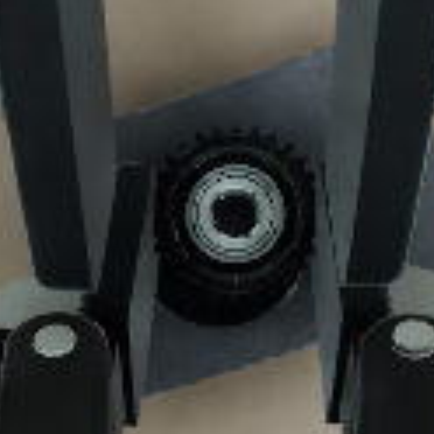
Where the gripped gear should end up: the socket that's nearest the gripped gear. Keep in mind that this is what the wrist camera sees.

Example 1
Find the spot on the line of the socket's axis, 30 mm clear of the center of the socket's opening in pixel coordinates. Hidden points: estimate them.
(219, 246)

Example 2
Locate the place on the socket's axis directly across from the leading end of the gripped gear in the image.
(219, 245)

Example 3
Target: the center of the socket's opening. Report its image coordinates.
(219, 245)

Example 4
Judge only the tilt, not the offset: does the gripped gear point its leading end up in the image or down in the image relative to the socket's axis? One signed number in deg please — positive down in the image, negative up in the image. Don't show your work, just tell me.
0

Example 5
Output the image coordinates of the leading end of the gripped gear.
(235, 215)

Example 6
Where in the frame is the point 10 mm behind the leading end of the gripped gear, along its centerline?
(235, 213)

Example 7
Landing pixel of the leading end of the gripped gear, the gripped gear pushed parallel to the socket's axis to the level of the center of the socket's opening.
(235, 216)

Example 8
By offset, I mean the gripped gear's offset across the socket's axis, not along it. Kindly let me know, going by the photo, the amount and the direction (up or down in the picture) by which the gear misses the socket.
Up, 5 mm

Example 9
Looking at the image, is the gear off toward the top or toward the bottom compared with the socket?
It's off toward the top of the image.

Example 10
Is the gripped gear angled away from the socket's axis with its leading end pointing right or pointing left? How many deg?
right, 1°

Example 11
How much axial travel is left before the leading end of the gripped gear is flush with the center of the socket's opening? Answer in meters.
Can't tell exactly when looking along the axis: roughly 0.000 to 0.004 m. A look from the side would help.

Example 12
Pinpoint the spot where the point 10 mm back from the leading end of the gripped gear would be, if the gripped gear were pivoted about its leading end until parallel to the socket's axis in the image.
(236, 214)
